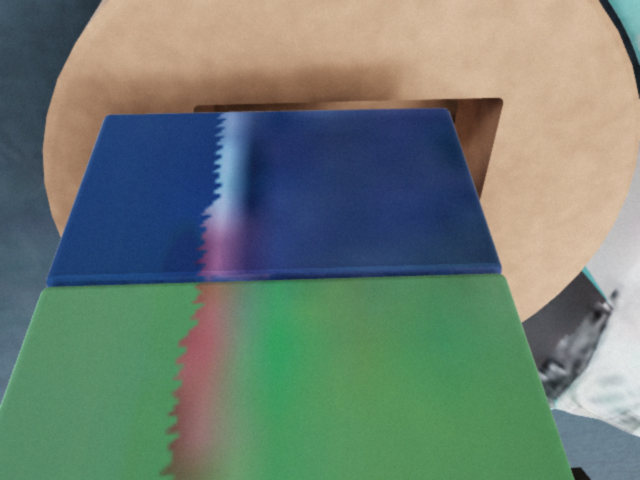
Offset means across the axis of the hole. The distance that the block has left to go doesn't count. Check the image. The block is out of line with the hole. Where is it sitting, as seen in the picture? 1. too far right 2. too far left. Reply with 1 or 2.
2
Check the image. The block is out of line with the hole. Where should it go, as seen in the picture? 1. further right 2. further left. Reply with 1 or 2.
1
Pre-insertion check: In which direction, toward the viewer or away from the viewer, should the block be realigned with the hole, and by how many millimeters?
Away from the viewer, 10 mm
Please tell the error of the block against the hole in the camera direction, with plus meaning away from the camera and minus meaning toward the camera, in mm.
-10 mm
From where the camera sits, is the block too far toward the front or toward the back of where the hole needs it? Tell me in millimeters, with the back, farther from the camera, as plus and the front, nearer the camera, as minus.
-10 mm
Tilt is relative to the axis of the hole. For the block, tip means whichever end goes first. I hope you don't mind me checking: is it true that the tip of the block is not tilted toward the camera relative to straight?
No
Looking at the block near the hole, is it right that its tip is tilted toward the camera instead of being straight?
Yes
